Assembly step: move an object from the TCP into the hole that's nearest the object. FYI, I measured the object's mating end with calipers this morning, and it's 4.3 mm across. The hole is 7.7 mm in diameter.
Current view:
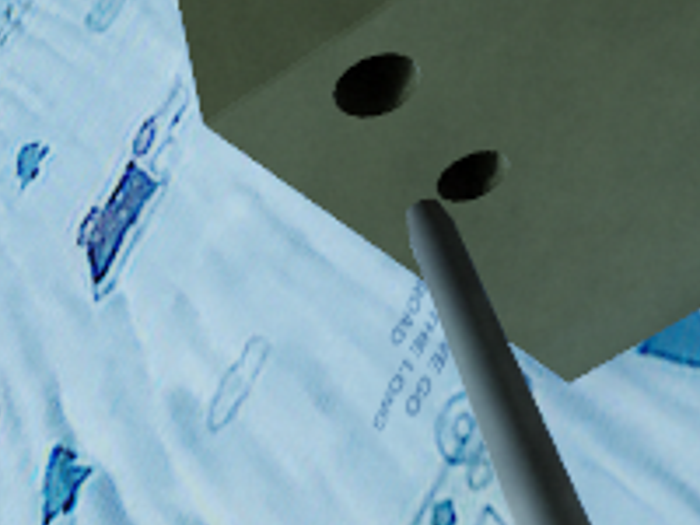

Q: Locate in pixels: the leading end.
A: (422, 208)
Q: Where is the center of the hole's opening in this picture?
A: (377, 86)
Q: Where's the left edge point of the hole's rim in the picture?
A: (335, 103)
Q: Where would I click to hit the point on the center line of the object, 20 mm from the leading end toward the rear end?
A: (533, 478)
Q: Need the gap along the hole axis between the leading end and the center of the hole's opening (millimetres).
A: 12.2 mm
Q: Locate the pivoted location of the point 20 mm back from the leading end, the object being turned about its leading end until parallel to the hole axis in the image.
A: (527, 474)
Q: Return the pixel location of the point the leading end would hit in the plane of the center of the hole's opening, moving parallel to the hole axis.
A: (377, 93)
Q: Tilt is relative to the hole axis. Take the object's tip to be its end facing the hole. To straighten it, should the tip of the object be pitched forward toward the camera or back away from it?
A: The tip should be pitched back away from the camera.
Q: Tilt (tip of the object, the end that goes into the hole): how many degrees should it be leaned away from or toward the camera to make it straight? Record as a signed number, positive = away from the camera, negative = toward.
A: 4°
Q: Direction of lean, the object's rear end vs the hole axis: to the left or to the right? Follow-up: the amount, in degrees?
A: right, 1°
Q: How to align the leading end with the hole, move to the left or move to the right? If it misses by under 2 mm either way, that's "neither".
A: neither
